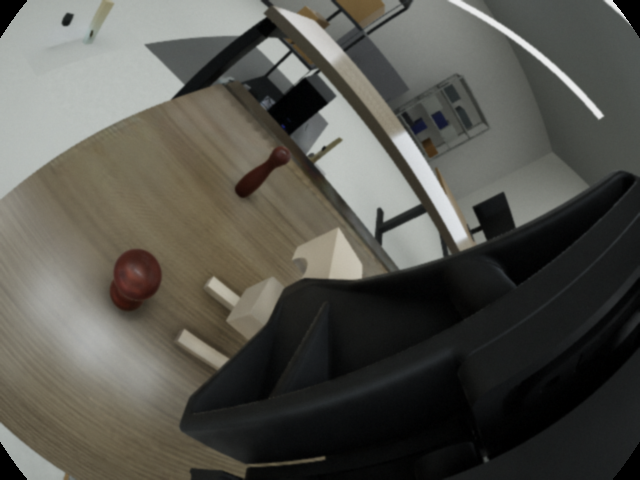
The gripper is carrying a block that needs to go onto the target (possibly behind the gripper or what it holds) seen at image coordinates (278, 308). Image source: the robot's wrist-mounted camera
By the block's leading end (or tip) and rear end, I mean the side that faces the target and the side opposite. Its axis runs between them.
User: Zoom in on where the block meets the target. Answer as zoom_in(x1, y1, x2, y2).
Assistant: zoom_in(190, 230, 370, 410)
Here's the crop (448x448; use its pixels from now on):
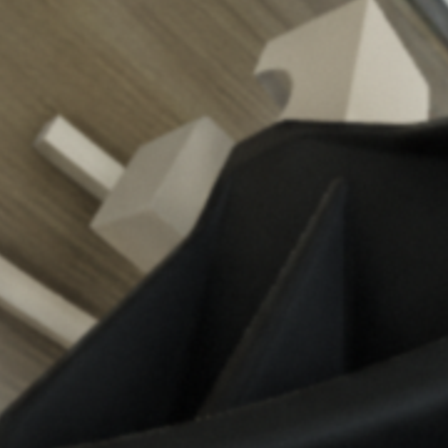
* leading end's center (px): [273, 169]
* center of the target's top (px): [220, 194]
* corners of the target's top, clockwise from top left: [206, 111], [280, 184], [238, 280], [149, 205]
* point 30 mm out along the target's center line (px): [312, 163]
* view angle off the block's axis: 59°
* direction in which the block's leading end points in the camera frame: [-0.84, 0.40, 0.37]
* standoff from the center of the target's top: 21 mm
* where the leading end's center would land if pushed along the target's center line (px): [212, 190]
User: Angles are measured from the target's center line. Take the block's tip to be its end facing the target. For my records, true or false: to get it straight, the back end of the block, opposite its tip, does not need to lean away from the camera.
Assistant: True
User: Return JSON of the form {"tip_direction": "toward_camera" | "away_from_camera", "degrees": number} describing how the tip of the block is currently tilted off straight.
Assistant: {"tip_direction": "toward_camera", "degrees": 12}
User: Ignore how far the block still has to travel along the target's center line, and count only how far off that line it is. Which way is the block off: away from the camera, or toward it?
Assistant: toward
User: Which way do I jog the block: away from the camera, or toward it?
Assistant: away
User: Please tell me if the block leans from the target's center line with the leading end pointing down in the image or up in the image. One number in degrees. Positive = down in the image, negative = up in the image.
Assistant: 1
